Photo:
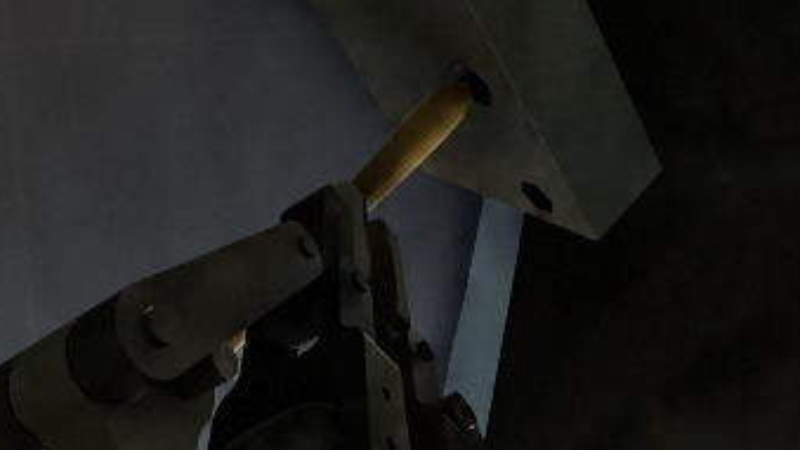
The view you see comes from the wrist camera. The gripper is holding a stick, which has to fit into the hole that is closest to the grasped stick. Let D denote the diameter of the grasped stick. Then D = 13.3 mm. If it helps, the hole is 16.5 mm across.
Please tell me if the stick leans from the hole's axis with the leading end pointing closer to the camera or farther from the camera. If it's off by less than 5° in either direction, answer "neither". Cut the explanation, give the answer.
neither
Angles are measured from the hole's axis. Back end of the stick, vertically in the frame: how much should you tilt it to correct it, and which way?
4°, up
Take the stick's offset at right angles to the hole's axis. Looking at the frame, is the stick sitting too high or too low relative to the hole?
Too high
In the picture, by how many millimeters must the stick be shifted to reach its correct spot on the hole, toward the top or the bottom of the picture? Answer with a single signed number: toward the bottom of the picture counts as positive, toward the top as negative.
+2 mm
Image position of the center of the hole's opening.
[472, 86]
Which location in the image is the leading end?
[464, 86]
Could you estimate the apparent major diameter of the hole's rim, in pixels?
50 px
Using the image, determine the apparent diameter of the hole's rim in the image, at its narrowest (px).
21 px
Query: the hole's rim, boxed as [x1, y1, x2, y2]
[454, 66, 492, 106]
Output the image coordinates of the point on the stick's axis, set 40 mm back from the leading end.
[382, 172]
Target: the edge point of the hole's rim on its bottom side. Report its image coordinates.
[490, 105]
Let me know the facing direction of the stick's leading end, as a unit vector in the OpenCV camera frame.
[0.67, -0.67, 0.33]
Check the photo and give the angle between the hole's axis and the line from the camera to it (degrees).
65°
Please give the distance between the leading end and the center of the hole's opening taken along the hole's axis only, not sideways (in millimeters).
2 mm
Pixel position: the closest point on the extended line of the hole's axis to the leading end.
[468, 90]
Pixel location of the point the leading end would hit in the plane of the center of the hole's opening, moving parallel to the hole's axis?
[469, 82]
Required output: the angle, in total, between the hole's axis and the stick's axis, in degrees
4°
